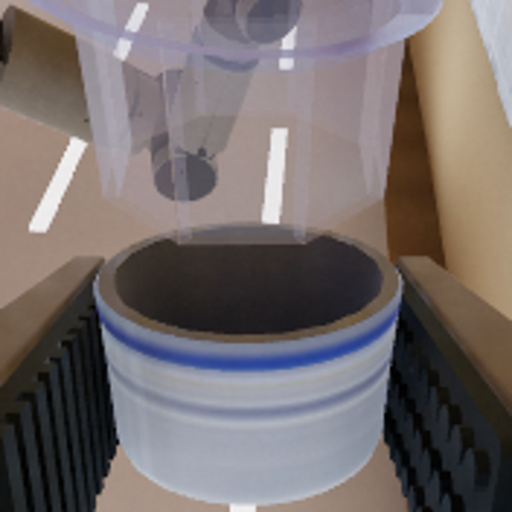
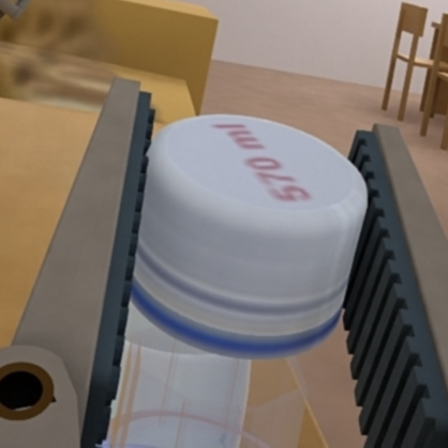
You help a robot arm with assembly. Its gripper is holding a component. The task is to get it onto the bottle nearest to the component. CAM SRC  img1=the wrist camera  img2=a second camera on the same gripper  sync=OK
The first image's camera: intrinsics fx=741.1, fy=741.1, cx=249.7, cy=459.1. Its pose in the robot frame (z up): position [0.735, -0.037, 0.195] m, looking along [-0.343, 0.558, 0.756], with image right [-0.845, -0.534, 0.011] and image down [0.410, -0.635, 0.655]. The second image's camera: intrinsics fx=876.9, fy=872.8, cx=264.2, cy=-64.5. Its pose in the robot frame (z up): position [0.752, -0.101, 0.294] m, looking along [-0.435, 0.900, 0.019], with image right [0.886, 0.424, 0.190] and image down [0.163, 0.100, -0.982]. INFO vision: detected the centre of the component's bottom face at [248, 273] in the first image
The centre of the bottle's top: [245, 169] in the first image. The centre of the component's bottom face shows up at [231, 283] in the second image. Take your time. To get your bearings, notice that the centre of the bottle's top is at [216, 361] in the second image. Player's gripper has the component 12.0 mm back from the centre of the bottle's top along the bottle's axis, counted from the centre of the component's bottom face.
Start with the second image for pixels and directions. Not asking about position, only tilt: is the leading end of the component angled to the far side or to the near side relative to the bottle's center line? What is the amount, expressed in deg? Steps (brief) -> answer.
If it were straight, the component would be seen about 69° from end-on
It's seen about 57° from end-on
Its back end leans 69 - 57 = 12° to the near side, so its leading end points to the far side
So: Far side, 12°
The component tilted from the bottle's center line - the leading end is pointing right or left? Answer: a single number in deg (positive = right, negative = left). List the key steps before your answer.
Leading end at [231, 283]
20 mm back along its center line: [259, 164]
If it were straight, that would be at [256, 154]
The difference has a component of 4.8 px right
At about 6.69 px/mm, that's 4.8 / 6.69 = 0.7 mm
Its back end leans asin(0.7 / 20) = 2° that way, so its leading end points left
So: -2
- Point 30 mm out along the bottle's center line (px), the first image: [249, 389]
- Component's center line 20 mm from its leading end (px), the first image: [249, 422]
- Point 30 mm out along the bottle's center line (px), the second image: [254, 166]
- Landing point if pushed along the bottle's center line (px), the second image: [216, 361]
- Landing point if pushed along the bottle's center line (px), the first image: [246, 170]
